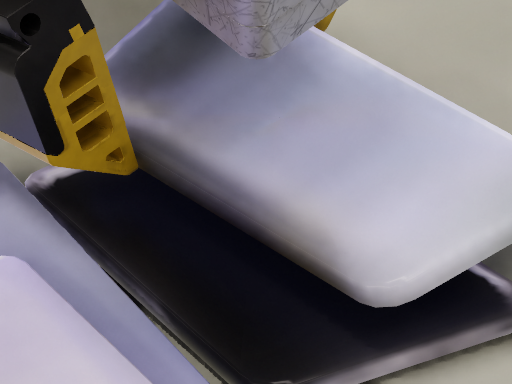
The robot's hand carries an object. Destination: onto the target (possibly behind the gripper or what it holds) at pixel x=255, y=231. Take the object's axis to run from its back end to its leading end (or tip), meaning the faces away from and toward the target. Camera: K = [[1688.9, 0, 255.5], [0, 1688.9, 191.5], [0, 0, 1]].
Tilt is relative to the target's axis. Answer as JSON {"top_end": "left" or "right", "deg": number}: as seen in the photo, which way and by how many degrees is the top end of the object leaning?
{"top_end": "left", "deg": 9.4}
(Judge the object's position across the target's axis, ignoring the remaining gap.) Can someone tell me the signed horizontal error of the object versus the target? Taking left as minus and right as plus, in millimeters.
+11 mm
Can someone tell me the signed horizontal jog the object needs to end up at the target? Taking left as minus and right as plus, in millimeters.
-11 mm
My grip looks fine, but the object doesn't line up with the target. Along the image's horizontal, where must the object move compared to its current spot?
To the left of it.
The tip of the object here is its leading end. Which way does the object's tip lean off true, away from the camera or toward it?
Away
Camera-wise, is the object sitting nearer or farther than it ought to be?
farther
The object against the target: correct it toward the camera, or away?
toward the camera
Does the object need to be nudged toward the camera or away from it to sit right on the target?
Toward it
